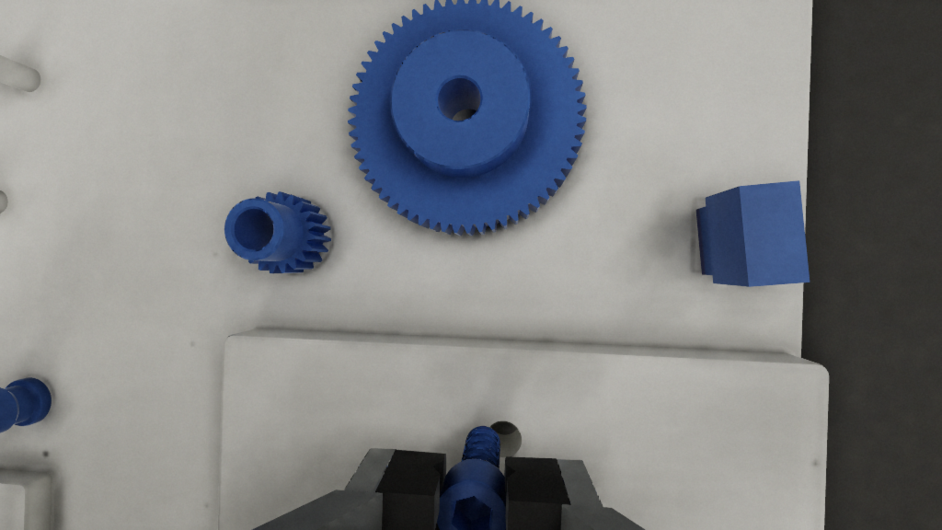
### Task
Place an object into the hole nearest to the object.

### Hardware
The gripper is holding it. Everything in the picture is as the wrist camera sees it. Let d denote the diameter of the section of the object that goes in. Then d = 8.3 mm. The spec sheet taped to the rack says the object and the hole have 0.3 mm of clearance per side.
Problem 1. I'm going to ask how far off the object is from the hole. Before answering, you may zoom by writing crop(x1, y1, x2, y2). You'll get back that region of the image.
crop(410, 370, 560, 520)
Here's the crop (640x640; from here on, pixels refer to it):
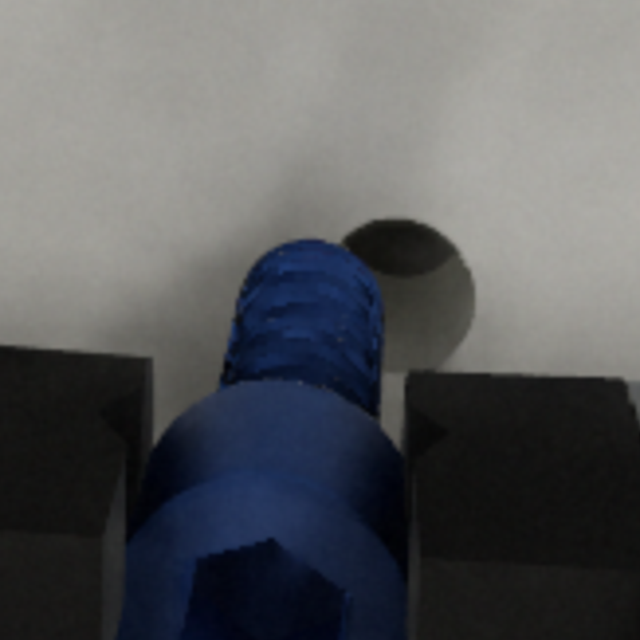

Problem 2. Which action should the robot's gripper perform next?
Swing the object's tail end 3 degrees nearer to the camera, pivoting on its leading end. Move the object 5 mm to the right and 1 mm further from the camera. Then guide it straight in.
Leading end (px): x=311, y=305
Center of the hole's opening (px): x=397, y=296
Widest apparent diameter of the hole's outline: 155 px
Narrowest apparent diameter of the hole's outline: 148 px
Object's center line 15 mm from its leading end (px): x=288, y=447
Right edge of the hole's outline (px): x=473, y=307
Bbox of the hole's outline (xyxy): [322, 220, 472, 372]
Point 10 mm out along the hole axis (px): x=392, y=373
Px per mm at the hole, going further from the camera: 17.0
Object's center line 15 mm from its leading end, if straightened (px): x=289, y=433
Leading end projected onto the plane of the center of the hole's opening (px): x=316, y=274
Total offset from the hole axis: 5 mm
